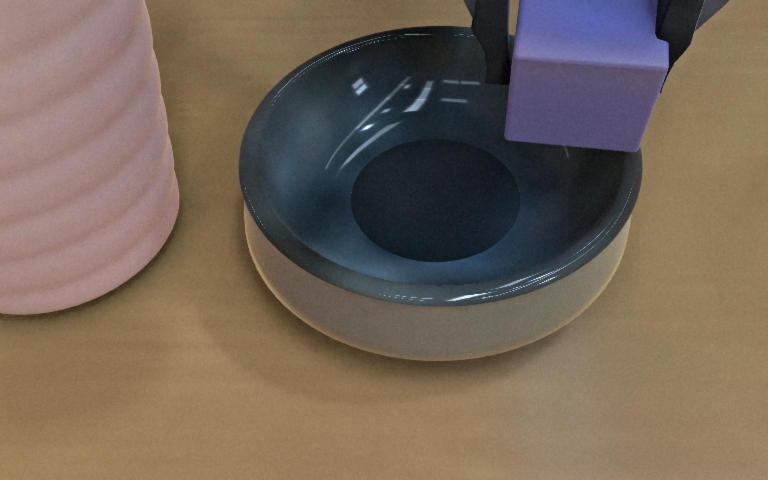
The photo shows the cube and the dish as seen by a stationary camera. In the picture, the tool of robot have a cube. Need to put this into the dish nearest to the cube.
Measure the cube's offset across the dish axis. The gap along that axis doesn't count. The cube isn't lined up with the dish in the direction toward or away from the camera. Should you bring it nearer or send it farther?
Nearer
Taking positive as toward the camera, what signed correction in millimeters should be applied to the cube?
+13 mm
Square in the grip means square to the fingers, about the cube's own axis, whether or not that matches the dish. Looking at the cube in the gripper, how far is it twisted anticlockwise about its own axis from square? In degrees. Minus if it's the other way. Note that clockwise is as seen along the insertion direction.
-2
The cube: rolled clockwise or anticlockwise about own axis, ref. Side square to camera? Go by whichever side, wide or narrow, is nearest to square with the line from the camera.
Anticlockwise
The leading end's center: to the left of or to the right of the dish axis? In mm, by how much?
30 mm right
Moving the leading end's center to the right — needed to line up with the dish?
No
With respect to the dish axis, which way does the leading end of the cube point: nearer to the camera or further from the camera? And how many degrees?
12° further
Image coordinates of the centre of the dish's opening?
(437, 139)
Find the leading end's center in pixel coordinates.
(573, 98)
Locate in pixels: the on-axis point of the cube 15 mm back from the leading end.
(583, 53)
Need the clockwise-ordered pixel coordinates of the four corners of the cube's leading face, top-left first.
(515, 48), (639, 57), (637, 154), (503, 141)
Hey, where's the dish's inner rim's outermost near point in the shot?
(404, 282)
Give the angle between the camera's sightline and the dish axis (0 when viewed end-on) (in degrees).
48
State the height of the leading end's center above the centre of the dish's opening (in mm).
7
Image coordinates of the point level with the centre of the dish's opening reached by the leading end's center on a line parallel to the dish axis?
(568, 121)
